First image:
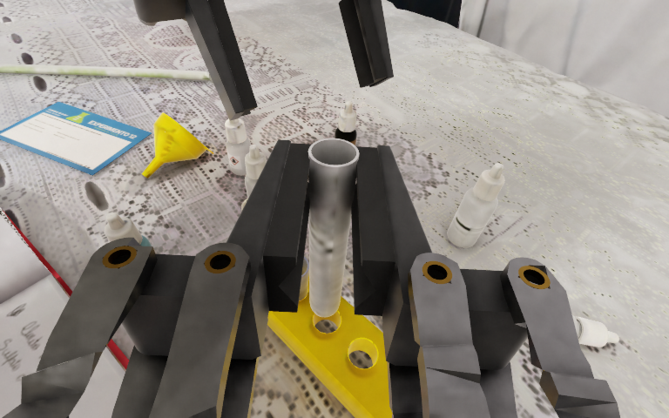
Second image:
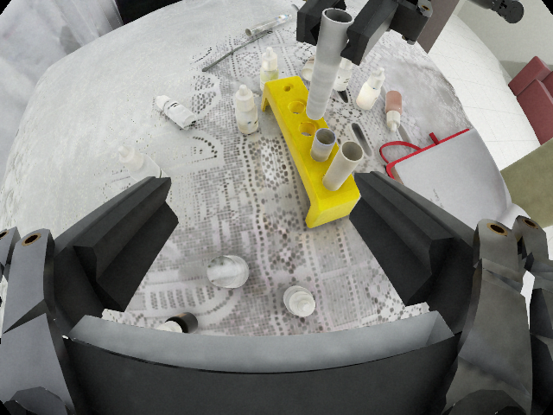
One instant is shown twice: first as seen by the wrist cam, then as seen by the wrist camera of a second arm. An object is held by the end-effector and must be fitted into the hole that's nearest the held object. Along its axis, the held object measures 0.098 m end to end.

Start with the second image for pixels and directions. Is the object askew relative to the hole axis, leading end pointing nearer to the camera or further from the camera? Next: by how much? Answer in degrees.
4 degrees further

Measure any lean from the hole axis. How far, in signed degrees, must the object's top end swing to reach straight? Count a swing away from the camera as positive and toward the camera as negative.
+4°

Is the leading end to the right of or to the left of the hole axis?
Right

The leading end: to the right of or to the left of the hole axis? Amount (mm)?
2.7 mm right
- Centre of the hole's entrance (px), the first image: (327, 319)
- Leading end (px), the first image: (324, 307)
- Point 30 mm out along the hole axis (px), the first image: (329, 293)
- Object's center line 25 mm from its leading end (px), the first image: (326, 279)
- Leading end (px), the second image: (314, 114)
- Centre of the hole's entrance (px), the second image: (307, 128)
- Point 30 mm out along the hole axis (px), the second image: (312, 107)
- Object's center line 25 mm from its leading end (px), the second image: (318, 96)
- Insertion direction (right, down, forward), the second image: [-0.02, 0.27, 0.96]
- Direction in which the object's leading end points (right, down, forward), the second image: [0.00, 0.21, 0.98]
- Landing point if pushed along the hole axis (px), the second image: (310, 127)
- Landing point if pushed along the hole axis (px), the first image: (323, 323)

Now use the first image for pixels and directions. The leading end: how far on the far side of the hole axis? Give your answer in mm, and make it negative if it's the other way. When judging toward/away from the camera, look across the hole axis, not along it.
-2.6
